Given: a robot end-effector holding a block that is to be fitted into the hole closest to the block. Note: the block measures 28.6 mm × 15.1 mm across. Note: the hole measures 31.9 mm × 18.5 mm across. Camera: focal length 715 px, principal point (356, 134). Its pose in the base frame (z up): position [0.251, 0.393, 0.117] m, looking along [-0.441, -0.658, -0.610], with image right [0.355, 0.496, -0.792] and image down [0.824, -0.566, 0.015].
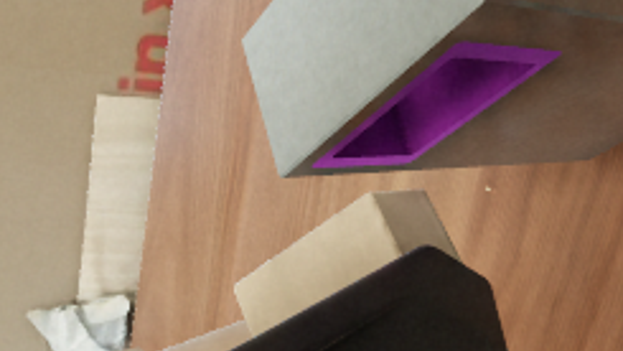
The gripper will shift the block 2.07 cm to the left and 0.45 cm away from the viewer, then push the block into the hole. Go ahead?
No. That move goes the wrong way. Tilt the block's tail end 8.1° to the left, pivoting on its leading end. Twist it 16.1° anticlockwise, as seen from its tail end. Move the block 2.07 cm to the right and 0.45 cm away from the viewer. Then push it straight in.
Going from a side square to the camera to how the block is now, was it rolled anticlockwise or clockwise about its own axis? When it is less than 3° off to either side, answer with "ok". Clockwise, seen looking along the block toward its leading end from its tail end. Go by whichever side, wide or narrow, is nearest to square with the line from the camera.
Anticlockwise
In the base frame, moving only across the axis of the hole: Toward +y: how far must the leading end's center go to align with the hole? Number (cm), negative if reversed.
1.03
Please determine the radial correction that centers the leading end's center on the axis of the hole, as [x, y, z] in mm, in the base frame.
[1.3, 10.3, -18.5]
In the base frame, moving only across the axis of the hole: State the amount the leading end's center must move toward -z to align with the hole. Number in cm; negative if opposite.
1.85
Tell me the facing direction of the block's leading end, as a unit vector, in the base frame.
[-0.99, 0.06, 0.13]
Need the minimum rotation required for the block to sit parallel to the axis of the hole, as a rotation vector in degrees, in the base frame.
[-1, -7, -4]
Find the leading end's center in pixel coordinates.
(327, 236)
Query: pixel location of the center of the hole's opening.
(429, 113)
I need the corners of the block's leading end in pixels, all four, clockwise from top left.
(229, 286), (367, 190), (425, 186), (295, 272)
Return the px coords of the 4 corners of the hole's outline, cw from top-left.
(330, 158), (452, 57), (538, 63), (412, 155)
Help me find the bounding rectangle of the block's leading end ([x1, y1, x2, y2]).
[229, 186, 425, 286]
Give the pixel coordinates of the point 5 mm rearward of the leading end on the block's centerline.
(341, 267)
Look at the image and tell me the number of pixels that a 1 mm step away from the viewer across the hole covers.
2.3
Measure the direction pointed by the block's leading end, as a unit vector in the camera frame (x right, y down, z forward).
[-0.42, -0.85, 0.32]
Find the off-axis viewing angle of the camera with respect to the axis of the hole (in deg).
69.6°
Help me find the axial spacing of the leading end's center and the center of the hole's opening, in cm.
1.50 cm
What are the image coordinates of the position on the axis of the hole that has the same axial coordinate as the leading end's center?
(461, 200)
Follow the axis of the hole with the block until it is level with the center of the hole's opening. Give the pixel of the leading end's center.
(300, 145)
